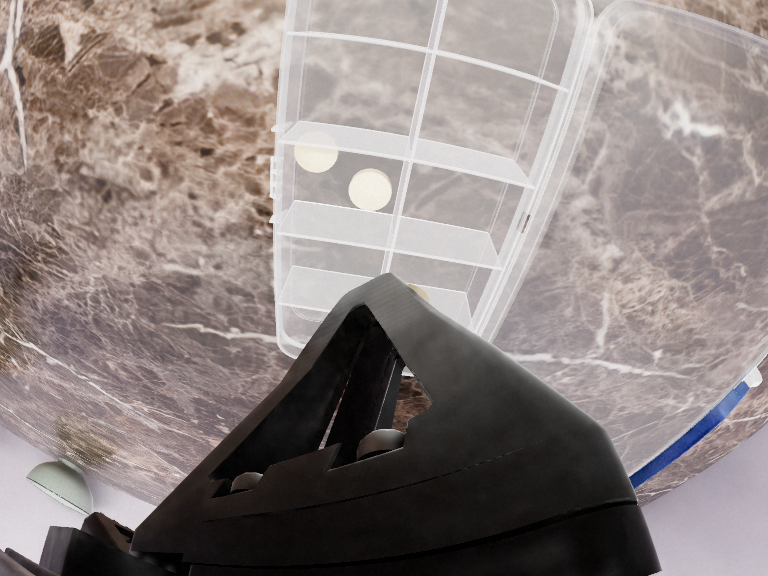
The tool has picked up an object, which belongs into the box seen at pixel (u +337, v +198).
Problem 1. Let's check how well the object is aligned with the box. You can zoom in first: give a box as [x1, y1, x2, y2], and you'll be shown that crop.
[230, 50, 660, 480]
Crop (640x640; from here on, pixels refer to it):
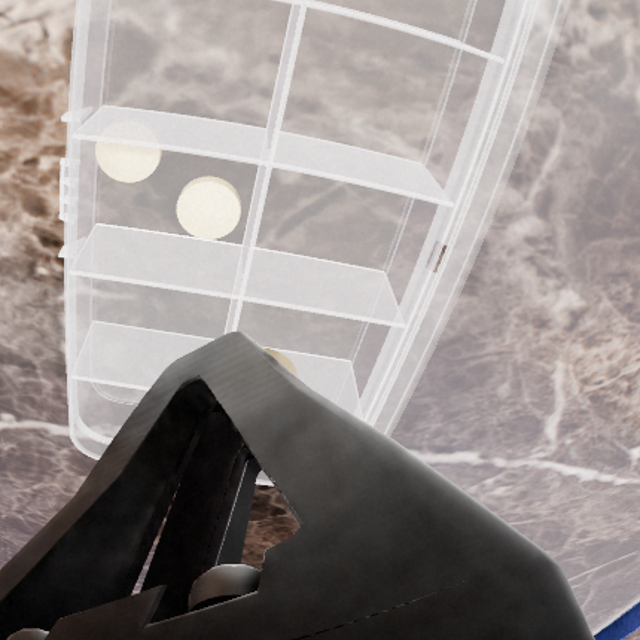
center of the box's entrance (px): (160, 220)
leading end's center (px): (265, 365)
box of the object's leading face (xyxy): [233, 341, 298, 388]
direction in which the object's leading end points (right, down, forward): [0.24, -0.69, 0.68]
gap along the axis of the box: 0.005 m
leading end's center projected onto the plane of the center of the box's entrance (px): (265, 348)
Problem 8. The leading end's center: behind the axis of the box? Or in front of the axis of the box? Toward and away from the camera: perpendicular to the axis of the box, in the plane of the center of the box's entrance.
behind
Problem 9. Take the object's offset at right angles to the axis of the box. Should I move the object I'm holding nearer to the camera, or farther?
I should move it nearer.
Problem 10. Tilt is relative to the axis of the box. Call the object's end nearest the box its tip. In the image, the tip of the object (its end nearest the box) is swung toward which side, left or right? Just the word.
right
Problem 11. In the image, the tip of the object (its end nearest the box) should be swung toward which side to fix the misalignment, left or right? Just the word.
left
